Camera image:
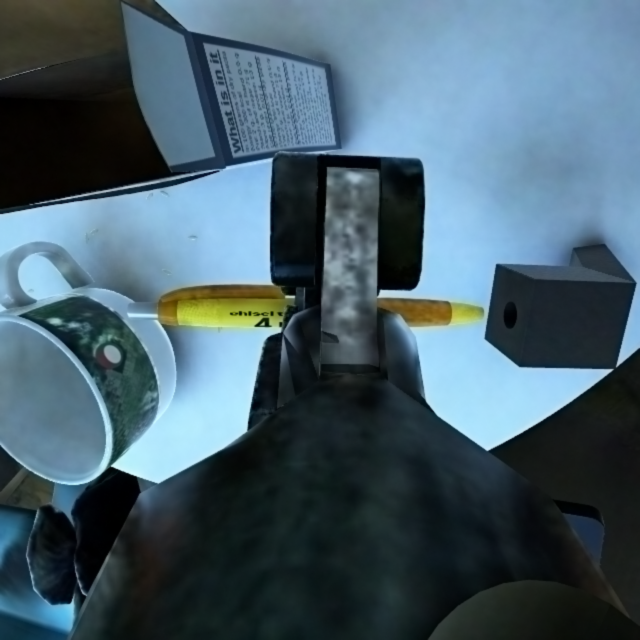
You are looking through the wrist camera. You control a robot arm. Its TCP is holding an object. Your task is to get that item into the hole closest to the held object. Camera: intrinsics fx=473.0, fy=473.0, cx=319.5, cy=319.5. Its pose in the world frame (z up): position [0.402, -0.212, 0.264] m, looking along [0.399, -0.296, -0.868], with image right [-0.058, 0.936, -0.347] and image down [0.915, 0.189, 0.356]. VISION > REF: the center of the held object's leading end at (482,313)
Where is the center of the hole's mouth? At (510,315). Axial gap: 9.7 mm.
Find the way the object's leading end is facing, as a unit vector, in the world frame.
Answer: [-0.02, 0.90, -0.43]

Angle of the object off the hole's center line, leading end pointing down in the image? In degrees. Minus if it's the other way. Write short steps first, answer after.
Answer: Leading end at (482,313)
50 mm back along its center line: (361,312)
If it were straight, that would be at (360,309)
The difference has a component of 3.2 px down in the image
At about 2.52 px/mm, that's 3.2 / 2.52 = 1.3 mm
Its back end leans asin(1.3 / 50) = 1° that way, so its leading end points up in the image
So: -1

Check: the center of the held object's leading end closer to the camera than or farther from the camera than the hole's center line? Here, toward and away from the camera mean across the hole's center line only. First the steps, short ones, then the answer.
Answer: Leading end at (482,313), hole at (510,315)
Gap along the axis ≈ 9.7 mm
Pushed straight in, it lands at (505,314)
Its miss has a component of 4.3 px farther from the camera
Scale that way ≈ 1.18 px/mm
Offset = 4.3 / 1.18 = 3.6 mm
So: Farther

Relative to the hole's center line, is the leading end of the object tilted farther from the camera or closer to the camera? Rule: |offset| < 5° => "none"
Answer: none

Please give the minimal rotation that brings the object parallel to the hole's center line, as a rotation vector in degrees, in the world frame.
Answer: [1, 0, -1]

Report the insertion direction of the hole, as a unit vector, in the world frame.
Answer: [0.00, 0.91, -0.41]

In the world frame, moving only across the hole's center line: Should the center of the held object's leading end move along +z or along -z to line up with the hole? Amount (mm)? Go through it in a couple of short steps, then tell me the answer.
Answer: Move down in the image ≈ 0.4 mm, along [0.93, 0.15, 0.35]
Move farther from the camera ≈ -3.7 mm, along [0.38, -0.38, -0.85]
z: 0.4 × 0.35 + -3.7 × -0.85 = 3.3 mm
So: +z, 3.3 mm

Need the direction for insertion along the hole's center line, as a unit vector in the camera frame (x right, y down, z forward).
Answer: [1.00, 0.03, 0.08]

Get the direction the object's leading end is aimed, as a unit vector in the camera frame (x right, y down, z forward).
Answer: [1.00, 0.00, 0.09]

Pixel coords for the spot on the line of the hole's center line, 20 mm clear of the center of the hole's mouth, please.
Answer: (461,313)

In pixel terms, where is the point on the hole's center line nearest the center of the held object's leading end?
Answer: (486,314)
